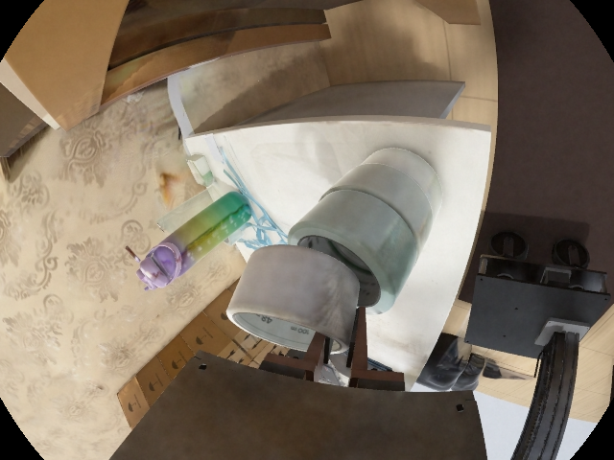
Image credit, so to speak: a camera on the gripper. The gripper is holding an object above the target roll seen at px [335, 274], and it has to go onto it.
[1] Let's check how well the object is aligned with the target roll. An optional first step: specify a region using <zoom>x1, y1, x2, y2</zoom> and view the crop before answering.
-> <zoom>220, 120, 460, 360</zoom>
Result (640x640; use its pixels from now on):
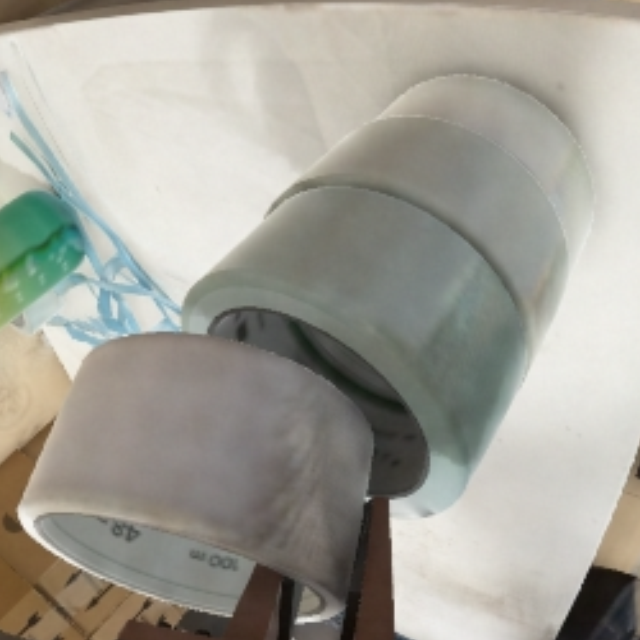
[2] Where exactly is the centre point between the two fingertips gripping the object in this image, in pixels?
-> (335, 530)
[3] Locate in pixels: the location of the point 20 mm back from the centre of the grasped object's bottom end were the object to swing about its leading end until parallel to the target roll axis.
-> (178, 470)
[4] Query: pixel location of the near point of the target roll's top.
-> (382, 337)
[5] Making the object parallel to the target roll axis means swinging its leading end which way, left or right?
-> Right
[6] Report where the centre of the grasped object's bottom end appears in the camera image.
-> (222, 422)
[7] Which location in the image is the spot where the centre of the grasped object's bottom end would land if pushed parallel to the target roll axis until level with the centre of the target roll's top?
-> (261, 378)
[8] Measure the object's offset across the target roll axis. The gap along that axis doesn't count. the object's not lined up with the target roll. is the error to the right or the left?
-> to the left
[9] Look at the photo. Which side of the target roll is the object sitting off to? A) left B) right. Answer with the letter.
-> A
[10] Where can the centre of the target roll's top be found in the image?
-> (309, 412)
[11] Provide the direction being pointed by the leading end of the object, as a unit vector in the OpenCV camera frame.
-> [0.24, -0.75, 0.62]
